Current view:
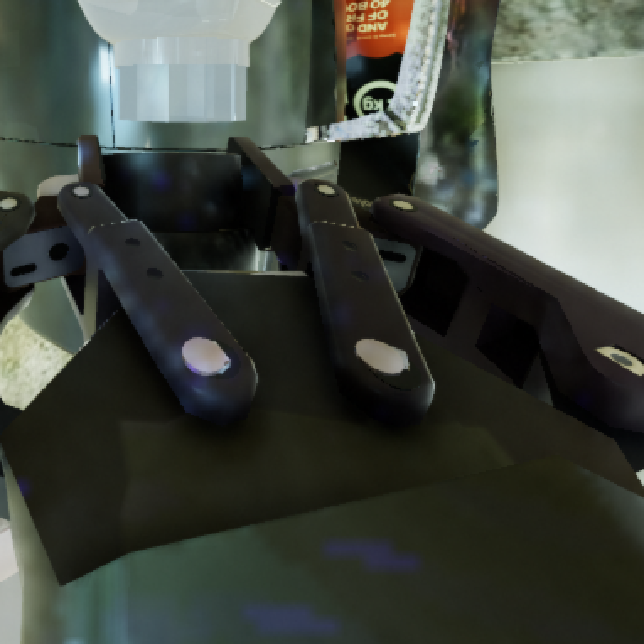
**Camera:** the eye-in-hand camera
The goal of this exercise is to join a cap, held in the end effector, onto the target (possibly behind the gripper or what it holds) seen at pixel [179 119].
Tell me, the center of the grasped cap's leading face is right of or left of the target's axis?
Left

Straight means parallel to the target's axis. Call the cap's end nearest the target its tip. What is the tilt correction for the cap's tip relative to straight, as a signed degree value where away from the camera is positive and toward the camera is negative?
-10°

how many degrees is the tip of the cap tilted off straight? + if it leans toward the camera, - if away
-10°
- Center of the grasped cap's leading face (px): (166, 155)
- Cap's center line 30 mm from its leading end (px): (169, 247)
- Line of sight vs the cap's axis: 87°
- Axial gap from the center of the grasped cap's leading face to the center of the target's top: 12.1 mm
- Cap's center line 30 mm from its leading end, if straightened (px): (166, 244)
